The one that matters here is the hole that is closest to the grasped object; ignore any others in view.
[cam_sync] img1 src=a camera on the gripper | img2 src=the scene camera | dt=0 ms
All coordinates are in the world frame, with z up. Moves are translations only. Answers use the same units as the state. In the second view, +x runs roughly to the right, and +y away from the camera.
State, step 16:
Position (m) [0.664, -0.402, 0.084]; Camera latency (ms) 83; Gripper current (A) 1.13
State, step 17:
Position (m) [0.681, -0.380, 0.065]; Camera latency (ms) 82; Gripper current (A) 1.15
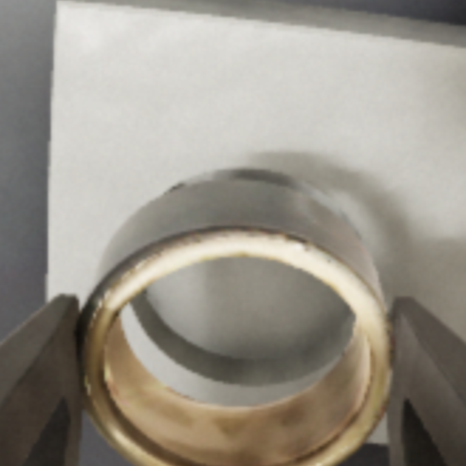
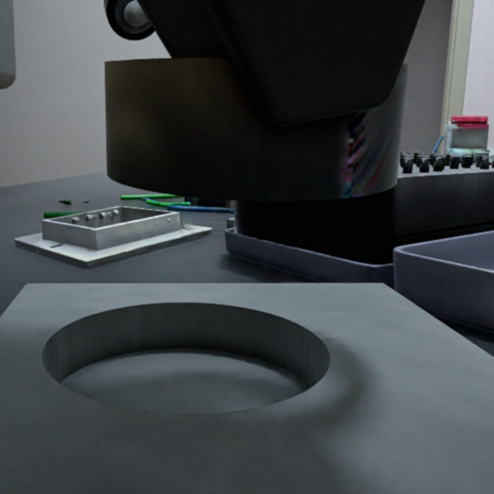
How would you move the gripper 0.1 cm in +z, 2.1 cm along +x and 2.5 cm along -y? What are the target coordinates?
[0.702, -0.405, 0.066]
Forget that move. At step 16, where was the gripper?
[0.664, -0.402, 0.084]
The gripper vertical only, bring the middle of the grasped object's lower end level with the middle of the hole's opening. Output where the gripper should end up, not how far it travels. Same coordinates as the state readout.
[0.681, -0.380, 0.036]
